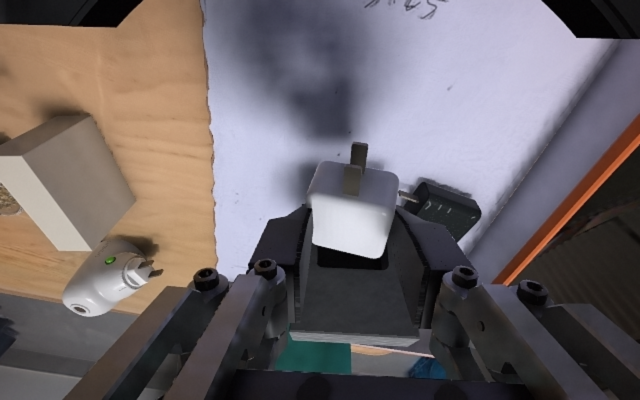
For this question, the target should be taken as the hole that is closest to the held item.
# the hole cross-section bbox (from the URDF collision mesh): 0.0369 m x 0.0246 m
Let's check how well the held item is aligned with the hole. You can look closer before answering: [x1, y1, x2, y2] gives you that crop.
[270, 130, 450, 310]
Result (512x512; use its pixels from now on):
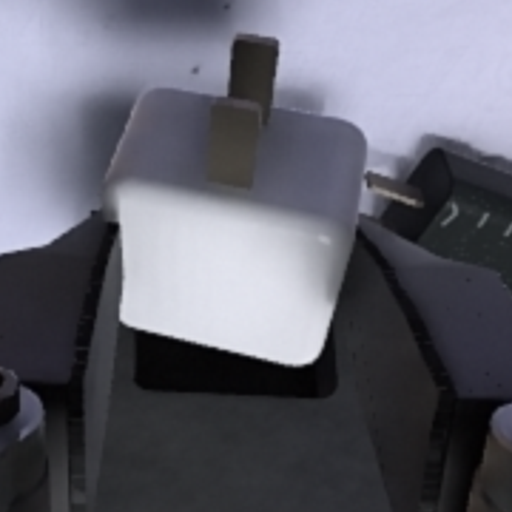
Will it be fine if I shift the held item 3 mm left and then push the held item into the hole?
No. That move goes the wrong way. Tilt the held item's rear end 2° right and 5° closer to the camera, pivoting on its leading end. Twist it 13° counterclockwise, as seen from its rear end. Shift the held item 3 mm right. Then slide it straight in.
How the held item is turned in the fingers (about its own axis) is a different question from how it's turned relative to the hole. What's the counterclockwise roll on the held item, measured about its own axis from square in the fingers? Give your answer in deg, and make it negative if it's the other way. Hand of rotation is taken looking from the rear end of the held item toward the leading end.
-13
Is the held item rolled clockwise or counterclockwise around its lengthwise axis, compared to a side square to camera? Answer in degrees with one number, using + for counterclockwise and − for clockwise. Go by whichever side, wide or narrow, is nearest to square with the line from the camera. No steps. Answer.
-8
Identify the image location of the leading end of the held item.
[223, 296]
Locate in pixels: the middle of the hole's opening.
[233, 331]
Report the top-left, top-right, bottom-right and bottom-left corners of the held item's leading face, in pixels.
[152, 229], [324, 267], [304, 373], [117, 327]
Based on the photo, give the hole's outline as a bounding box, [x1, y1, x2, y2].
[130, 268, 339, 400]
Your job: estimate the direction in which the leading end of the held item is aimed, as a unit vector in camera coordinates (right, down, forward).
[0.02, 0.63, 0.78]
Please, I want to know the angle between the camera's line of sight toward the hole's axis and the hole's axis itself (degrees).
26
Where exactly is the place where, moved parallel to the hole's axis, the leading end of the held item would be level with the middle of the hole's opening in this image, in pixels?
[218, 327]
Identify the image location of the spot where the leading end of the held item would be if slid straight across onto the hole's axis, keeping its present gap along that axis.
[240, 300]
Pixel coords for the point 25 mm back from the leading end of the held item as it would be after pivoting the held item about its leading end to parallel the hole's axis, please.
[236, 219]
